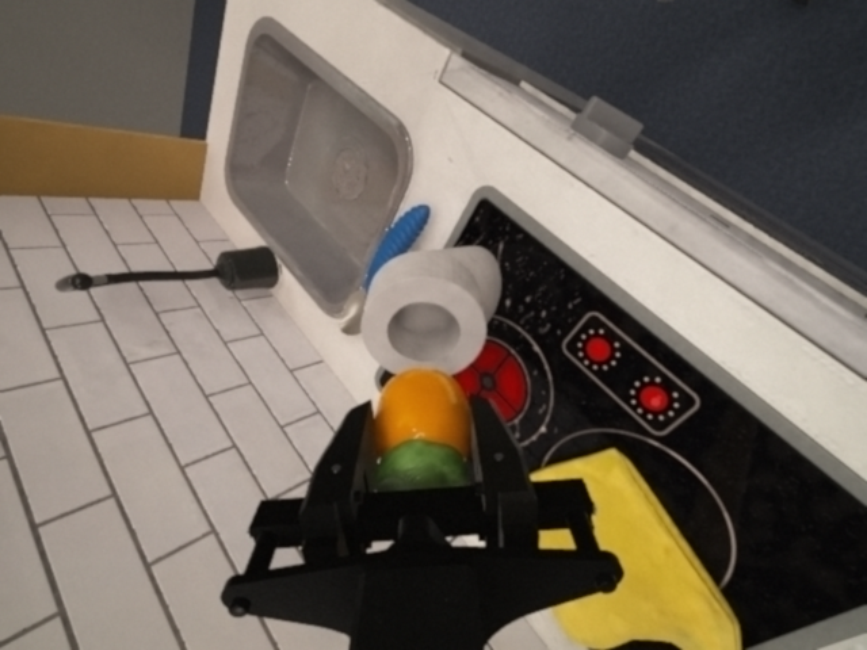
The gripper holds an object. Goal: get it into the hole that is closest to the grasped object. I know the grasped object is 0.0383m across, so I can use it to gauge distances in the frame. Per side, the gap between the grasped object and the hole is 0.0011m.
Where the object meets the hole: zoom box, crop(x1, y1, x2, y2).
crop(250, 210, 550, 510)
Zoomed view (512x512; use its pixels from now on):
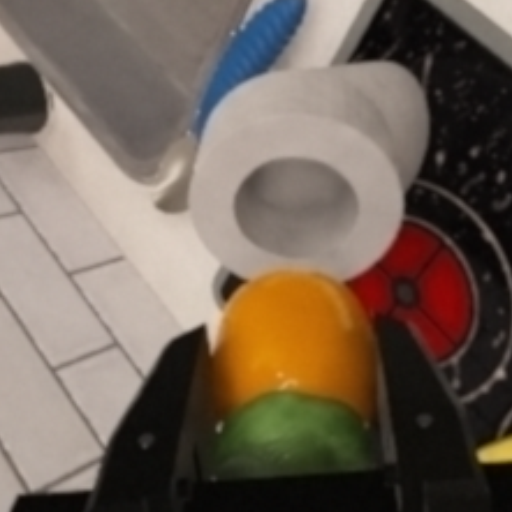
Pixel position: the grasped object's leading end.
(295, 304)
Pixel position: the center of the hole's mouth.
(296, 209)
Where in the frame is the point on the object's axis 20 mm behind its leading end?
(295, 371)
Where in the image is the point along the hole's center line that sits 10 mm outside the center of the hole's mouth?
(295, 228)
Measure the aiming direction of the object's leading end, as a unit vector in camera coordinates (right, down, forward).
[-0.01, -0.67, 0.74]
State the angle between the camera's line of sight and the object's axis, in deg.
50
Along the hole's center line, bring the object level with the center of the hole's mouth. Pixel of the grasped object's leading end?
(299, 183)
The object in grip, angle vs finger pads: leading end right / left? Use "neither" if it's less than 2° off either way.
neither
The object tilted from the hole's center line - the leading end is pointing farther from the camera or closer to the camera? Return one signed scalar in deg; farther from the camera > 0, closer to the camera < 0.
-8
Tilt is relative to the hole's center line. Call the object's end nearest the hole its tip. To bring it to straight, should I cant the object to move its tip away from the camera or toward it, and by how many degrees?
Tip away from the camera, 8°
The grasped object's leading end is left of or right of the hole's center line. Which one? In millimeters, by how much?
1 mm right
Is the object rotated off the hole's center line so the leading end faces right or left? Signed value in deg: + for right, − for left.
-1
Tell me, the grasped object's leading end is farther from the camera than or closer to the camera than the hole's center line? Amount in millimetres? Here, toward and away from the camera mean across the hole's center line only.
10 mm closer
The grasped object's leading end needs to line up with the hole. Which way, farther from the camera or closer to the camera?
Farther
